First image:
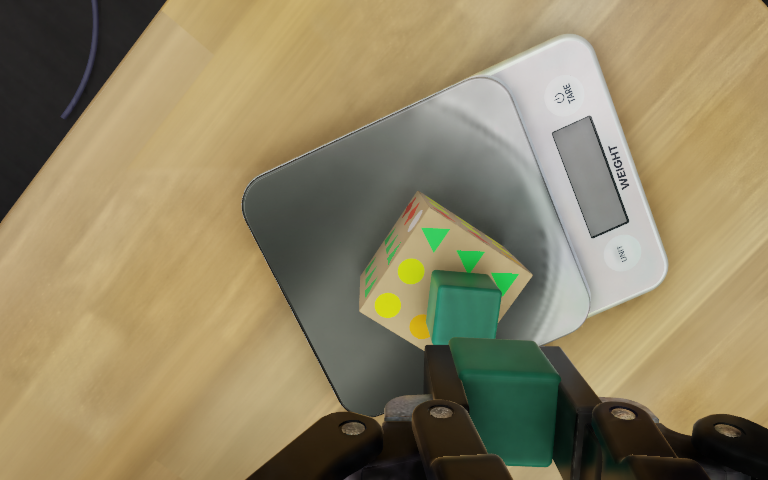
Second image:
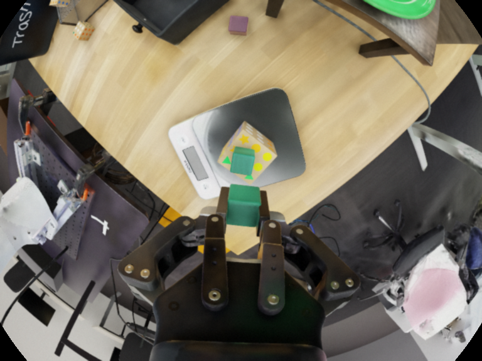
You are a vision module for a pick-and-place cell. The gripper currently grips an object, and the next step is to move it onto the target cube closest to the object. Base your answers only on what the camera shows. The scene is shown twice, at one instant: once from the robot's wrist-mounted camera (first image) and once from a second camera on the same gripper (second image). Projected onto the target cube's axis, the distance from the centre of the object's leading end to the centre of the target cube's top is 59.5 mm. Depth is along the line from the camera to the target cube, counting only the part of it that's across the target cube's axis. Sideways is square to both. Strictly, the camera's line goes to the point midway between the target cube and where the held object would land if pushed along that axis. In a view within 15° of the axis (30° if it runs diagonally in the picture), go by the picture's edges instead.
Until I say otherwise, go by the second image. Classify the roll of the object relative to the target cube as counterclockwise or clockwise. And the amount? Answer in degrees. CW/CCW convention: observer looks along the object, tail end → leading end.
counterclockwise, 3°
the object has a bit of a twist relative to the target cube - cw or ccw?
ccw
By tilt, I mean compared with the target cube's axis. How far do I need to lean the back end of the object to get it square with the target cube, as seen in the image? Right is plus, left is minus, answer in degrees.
-2°
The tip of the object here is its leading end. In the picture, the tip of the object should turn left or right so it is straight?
right
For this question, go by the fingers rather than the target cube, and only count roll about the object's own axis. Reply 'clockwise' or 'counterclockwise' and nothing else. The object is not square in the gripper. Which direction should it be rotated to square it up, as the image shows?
counterclockwise
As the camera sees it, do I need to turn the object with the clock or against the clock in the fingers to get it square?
against
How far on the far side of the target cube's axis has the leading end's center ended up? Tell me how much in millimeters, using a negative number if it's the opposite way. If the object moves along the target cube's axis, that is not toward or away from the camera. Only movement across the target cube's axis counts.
3.8
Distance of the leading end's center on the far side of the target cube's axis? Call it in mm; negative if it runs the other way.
3.8
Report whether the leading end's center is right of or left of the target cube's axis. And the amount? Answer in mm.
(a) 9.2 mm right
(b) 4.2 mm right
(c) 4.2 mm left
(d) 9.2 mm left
b
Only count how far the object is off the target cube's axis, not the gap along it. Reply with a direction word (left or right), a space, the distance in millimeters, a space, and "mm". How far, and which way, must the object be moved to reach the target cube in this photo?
left 4.2 mm
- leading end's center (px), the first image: (488, 378)
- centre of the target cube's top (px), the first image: (467, 319)
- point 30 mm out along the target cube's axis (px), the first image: (482, 349)
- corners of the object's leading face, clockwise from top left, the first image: (448, 334), (536, 338), (527, 420), (442, 416)
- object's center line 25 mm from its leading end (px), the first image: (507, 421)
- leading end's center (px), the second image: (243, 196)
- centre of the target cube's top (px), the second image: (242, 164)
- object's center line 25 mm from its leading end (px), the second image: (242, 214)
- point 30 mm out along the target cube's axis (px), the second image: (240, 177)
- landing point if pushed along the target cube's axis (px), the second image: (245, 168)
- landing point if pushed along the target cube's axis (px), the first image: (457, 310)
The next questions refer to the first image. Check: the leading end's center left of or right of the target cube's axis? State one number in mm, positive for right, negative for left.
-2.1
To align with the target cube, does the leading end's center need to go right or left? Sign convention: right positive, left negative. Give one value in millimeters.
2.1
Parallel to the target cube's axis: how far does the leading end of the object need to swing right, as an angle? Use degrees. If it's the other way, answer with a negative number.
-1
